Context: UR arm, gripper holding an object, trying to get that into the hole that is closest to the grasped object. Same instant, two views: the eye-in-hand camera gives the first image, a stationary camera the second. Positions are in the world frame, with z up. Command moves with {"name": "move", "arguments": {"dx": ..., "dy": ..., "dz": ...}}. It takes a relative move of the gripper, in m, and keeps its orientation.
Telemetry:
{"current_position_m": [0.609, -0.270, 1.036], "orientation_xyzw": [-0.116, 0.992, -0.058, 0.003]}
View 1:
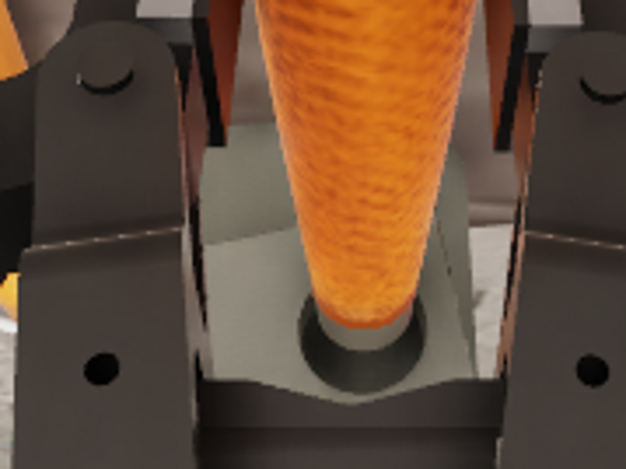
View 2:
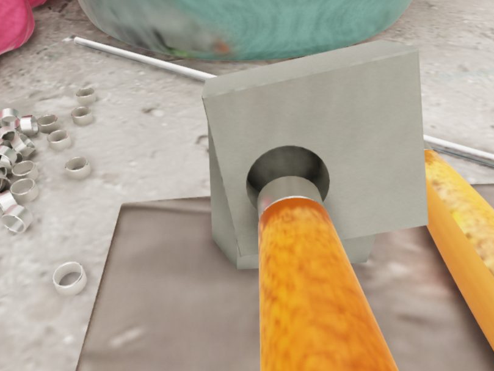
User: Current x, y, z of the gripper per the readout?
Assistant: [0.609, -0.270, 1.036]
